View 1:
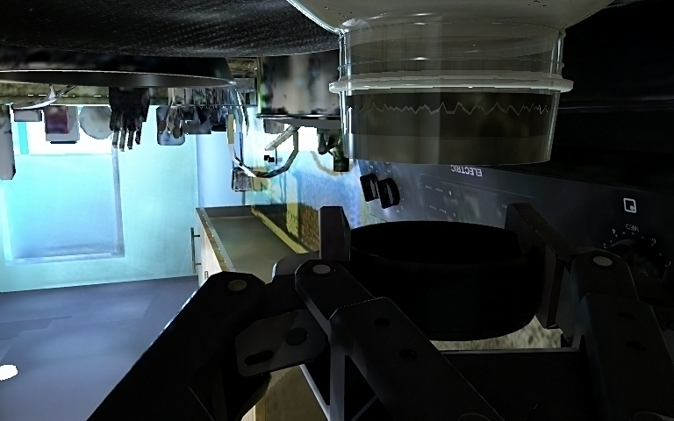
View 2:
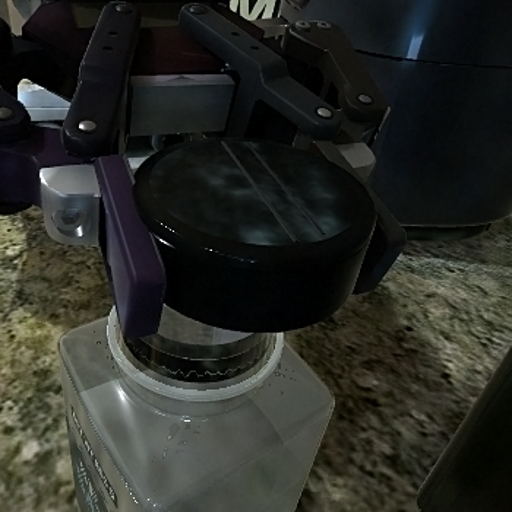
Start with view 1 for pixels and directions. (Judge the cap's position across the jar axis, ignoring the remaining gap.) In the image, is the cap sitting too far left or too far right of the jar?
Left

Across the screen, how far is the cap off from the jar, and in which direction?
1.0 mm to the left

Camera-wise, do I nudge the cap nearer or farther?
nearer

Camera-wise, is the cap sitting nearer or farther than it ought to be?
farther

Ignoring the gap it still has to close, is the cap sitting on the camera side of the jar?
No
